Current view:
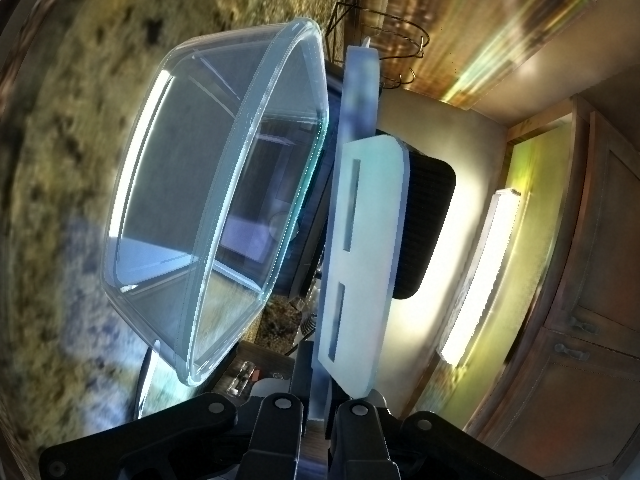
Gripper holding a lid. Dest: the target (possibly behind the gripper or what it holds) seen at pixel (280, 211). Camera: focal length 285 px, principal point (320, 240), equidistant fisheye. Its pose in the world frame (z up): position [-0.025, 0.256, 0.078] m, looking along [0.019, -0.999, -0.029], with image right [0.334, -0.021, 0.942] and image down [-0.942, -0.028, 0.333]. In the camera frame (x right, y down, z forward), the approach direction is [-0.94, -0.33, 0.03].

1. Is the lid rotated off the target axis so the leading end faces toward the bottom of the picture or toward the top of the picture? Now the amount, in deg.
13° down
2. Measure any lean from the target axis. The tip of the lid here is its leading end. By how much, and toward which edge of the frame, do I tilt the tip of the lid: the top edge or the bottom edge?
13° toward the top edge
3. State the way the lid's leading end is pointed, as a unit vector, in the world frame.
[-0.22, -0.01, -0.97]
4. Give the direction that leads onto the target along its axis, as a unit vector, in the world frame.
[0.00, 0.00, -1.00]
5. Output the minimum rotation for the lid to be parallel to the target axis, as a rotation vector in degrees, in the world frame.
[1, -13, 0]
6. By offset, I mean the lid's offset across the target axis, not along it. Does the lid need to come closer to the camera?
Yes.
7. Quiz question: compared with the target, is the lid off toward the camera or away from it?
Away from it
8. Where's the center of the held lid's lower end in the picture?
(329, 229)
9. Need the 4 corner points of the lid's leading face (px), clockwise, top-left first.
(350, 14), (341, 129), (321, 306), (301, 446)
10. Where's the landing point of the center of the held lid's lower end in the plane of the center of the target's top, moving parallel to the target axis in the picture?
(284, 214)
